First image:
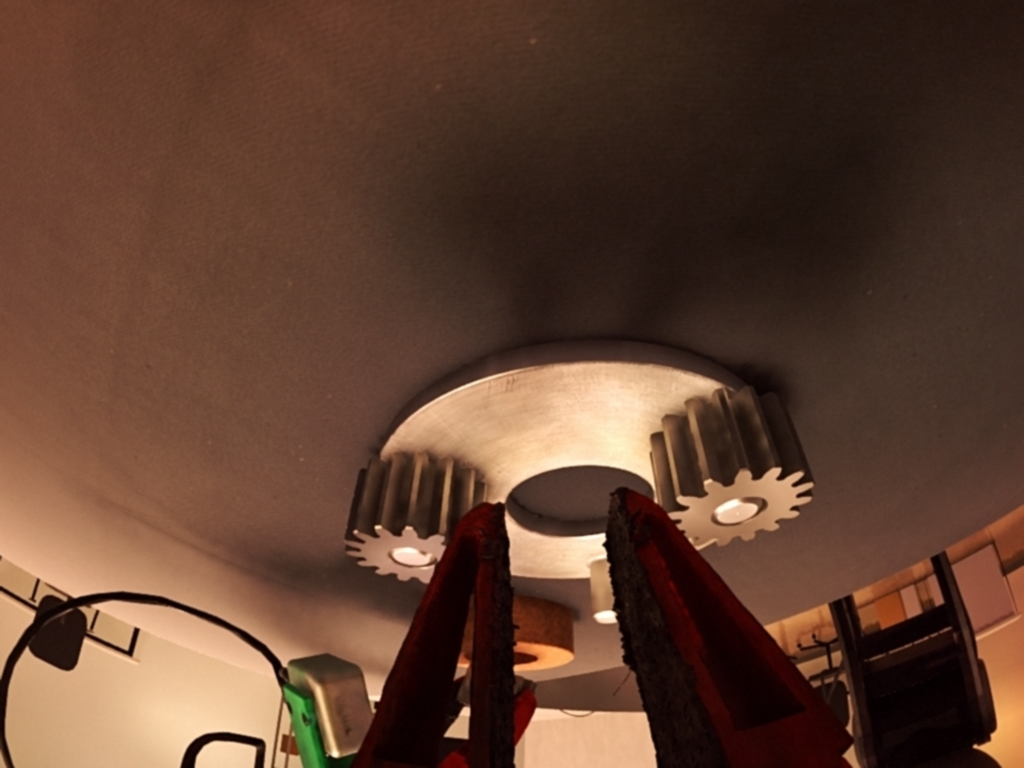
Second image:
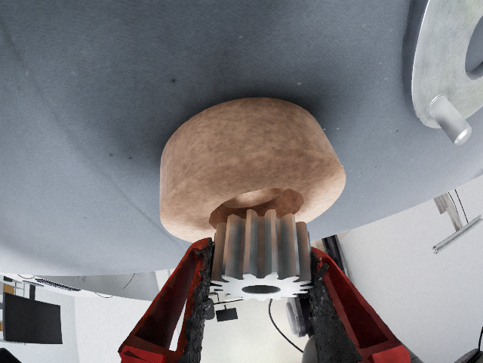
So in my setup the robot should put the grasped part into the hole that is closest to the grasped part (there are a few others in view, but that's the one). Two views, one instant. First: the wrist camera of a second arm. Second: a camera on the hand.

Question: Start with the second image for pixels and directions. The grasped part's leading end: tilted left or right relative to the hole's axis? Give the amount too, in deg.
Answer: 12° right
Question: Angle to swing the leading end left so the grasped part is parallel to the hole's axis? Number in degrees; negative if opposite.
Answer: 12
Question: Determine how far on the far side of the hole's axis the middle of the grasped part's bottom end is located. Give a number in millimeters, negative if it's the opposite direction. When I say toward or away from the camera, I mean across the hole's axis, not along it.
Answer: 2
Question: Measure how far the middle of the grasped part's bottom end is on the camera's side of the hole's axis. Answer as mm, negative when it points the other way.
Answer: -2
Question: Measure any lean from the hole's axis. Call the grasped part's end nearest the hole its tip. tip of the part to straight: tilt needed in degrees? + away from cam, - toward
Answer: -12°
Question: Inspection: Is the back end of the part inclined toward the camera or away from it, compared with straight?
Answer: The back end is inclined 12° toward the camera.
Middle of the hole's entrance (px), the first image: (501, 658)
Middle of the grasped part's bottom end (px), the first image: (503, 674)
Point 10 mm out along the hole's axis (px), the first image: (500, 674)
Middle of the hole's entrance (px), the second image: (257, 214)
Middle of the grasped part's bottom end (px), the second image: (261, 235)
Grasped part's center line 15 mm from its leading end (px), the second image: (261, 266)
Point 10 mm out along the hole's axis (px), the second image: (262, 234)
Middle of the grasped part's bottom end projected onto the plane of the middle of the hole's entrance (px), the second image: (257, 216)
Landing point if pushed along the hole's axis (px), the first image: (503, 659)
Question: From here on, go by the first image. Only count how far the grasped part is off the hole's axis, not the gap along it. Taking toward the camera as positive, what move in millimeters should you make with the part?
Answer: 2 mm
